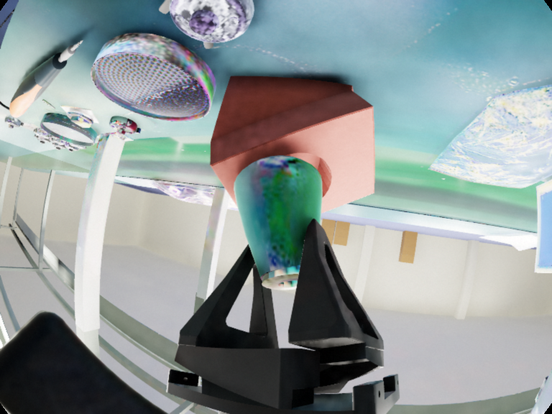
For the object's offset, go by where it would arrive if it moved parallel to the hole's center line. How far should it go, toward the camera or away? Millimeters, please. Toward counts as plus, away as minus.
-16.3 mm

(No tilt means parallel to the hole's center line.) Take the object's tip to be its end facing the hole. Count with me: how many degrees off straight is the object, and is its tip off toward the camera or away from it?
6 degrees, toward the camera.

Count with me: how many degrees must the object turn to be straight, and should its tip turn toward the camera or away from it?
6 degrees, away from the camera.

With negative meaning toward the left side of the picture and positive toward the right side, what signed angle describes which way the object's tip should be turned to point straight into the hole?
-10°

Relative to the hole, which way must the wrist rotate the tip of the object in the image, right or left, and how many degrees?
Left, 10 degrees

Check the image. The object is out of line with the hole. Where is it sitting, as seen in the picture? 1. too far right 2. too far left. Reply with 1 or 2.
2
